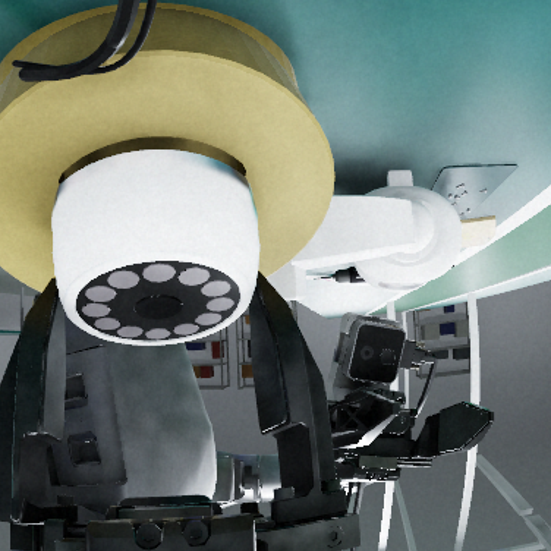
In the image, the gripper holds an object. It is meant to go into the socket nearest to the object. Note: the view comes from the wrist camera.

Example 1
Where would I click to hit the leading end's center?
(153, 236)
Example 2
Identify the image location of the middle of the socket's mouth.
(153, 224)
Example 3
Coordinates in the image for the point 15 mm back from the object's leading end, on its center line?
(156, 271)
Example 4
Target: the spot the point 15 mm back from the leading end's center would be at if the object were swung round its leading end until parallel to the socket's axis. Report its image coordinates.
(156, 271)
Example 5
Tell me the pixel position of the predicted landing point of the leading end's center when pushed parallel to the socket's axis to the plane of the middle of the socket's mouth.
(152, 219)
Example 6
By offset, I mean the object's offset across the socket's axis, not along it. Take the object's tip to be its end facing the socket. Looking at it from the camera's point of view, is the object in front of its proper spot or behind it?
front
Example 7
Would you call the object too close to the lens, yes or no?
Yes
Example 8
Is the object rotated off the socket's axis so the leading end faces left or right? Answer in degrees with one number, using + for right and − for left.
+1
